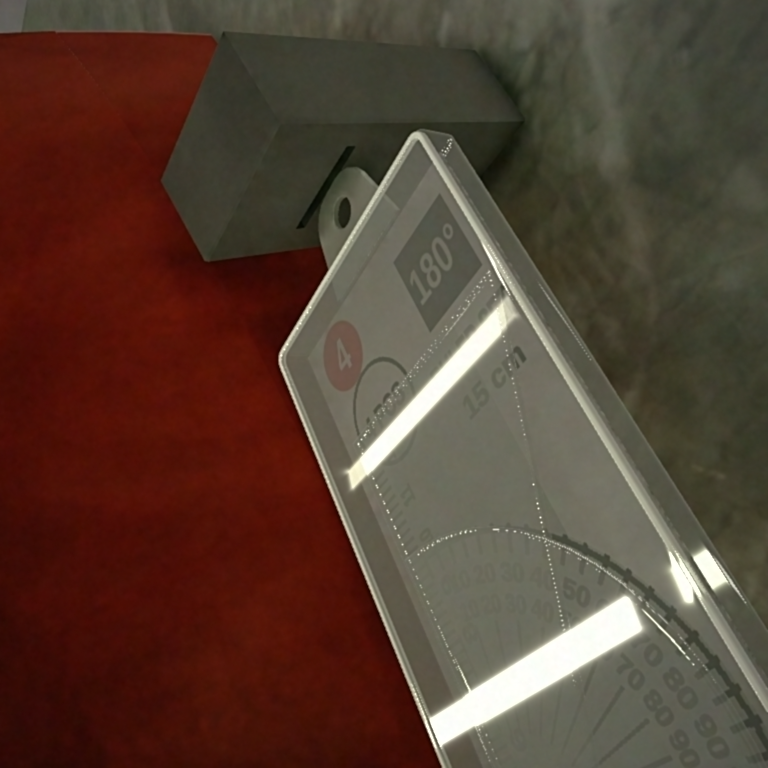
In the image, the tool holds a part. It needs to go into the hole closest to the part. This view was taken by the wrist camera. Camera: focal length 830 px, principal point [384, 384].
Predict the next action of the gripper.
Swing the part's tail end 4° right and 12° farther from the camera, pivoting on its leading end. Move the part 1.7 mm left. Then slide it straight in.

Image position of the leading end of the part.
[332, 187]

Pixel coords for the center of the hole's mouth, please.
[324, 189]

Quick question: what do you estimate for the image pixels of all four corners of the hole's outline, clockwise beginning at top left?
[346, 146], [356, 145], [304, 228], [295, 229]

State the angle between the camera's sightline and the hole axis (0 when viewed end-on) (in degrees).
61

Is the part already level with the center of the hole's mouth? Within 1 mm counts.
yes

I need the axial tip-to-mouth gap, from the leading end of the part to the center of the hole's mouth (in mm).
1.0

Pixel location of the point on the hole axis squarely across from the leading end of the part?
[326, 192]

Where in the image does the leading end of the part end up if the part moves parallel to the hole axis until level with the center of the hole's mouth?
[330, 184]
